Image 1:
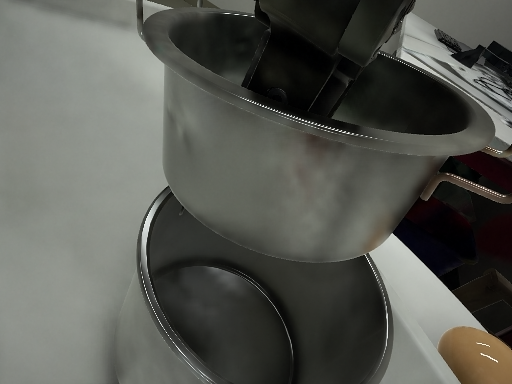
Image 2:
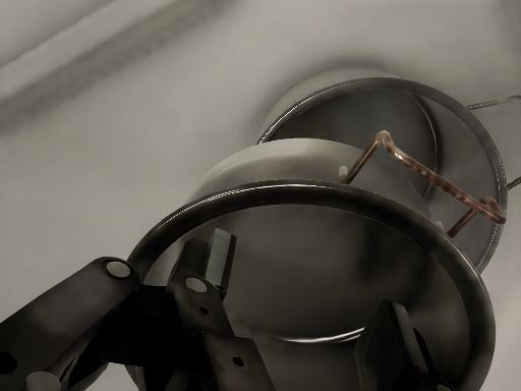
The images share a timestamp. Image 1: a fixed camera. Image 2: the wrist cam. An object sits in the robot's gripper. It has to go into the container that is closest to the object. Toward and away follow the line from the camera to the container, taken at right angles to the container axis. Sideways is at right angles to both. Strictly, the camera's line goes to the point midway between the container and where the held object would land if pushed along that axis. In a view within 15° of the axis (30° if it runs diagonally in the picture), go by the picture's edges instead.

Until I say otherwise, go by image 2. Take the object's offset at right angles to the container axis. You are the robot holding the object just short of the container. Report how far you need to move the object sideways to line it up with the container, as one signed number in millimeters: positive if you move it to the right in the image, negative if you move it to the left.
+25 mm
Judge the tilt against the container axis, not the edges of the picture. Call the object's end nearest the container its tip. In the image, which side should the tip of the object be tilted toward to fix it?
Left
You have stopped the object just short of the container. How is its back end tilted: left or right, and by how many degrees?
Left, 9°
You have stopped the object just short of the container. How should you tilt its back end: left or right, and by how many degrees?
Right, 9°
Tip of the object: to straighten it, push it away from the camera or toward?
Away
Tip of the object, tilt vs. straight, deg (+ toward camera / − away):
9°
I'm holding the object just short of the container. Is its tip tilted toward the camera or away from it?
Toward the camera.
